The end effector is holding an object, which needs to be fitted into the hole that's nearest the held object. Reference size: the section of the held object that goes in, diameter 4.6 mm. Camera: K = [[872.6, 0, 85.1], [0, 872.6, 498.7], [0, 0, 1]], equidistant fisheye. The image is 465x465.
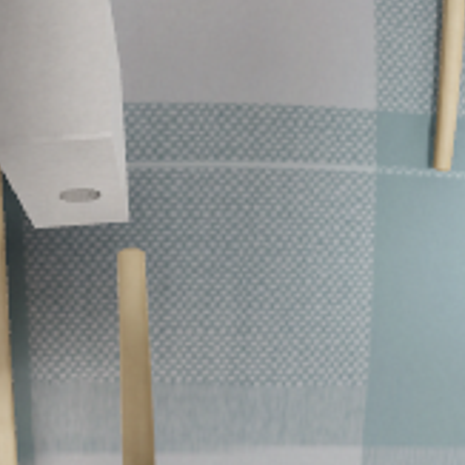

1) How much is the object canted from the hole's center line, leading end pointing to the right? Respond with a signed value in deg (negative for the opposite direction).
+1

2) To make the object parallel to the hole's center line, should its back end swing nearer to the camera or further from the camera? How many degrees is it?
1° nearer

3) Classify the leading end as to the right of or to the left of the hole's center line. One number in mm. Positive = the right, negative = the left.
+7.2

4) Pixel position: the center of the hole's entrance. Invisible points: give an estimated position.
(79,195)

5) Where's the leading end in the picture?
(130,249)

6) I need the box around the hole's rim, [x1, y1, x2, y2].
[58, 188, 101, 202]

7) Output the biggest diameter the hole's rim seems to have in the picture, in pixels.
43

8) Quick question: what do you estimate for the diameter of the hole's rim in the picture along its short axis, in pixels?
14

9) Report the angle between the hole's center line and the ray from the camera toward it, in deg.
71

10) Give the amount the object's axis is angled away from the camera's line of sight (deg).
76

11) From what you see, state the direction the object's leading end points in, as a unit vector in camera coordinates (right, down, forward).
[-0.03, -1.00, -0.04]

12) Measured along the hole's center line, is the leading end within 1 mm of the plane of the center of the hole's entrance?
No

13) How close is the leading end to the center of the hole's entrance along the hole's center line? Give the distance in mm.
7.7 mm

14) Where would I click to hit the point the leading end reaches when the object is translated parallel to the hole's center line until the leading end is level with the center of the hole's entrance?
(128,201)

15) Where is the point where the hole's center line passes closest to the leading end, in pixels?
(82,244)
